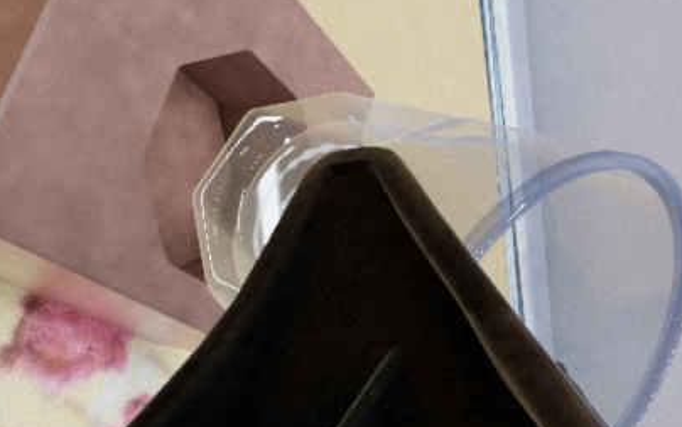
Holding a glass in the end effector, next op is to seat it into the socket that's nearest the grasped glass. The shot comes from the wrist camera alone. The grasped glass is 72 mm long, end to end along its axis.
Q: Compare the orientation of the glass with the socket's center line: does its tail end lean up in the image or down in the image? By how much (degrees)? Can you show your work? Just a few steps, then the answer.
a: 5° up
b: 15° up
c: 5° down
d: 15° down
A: Leading end at [301, 209]
50 mm back along its center line: [463, 307]
If it were straight, that would be at [528, 228]
The difference has a component of 78.7 px down in the image
At about 5.9 px/mm, that's 78.7 / 5.9 = 13.3 mm
Its tail end leans asin(13.3 / 50) = 15° that way, so its leading end points up in the image
Answer: d

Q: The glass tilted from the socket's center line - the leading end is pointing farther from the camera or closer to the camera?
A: farther

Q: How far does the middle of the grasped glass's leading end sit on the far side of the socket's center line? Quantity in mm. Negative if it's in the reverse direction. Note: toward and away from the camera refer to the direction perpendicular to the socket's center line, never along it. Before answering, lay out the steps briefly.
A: Leading end at [301, 209], socket at [241, 175]
Gap along the axis ≈ 25.0 mm
Pushed straight in, it lands at [210, 201]
Its miss has a component of 30.1 px closer to the camera
Scale that way ≈ 3.23 px/mm
Offset = 30.1 / 3.23 = 9.3 mm
Answer: -9.3

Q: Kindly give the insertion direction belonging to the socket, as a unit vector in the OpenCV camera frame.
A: [-0.89, -0.12, 0.45]

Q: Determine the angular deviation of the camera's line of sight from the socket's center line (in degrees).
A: 47°

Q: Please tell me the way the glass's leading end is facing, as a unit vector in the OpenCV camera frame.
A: [-0.66, -0.40, 0.64]

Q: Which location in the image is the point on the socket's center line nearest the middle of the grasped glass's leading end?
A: [330, 181]

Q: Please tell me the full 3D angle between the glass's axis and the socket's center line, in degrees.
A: 24°
